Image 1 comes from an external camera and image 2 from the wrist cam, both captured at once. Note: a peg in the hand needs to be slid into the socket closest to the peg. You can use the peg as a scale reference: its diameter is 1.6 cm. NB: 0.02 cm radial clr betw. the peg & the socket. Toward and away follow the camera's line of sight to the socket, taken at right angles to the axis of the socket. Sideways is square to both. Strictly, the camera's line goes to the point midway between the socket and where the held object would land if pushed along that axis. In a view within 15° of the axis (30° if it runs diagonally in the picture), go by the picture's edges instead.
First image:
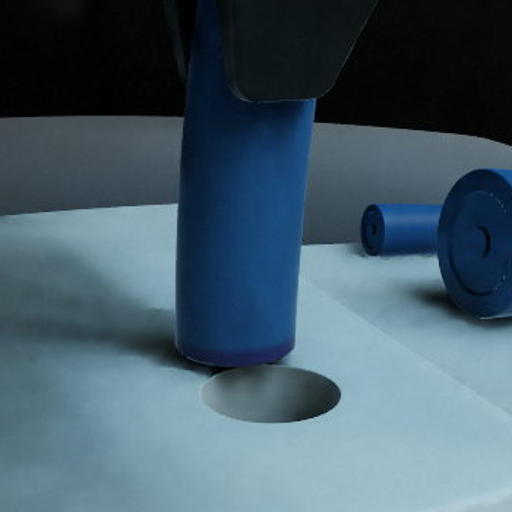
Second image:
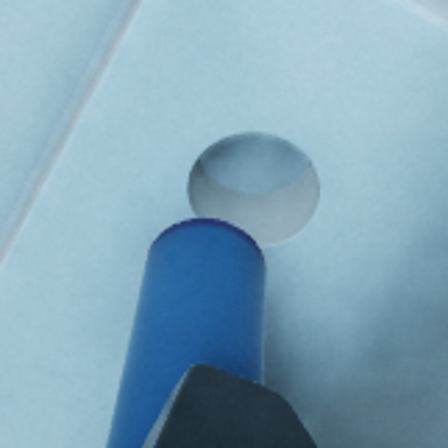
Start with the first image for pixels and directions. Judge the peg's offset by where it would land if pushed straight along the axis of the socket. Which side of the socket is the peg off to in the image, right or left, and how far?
Left, 5 mm
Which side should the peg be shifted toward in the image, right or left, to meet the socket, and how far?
Right, 5 mm
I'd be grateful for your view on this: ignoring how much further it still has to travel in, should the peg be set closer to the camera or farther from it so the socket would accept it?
closer
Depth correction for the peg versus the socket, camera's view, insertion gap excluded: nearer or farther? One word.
nearer
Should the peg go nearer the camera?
Yes
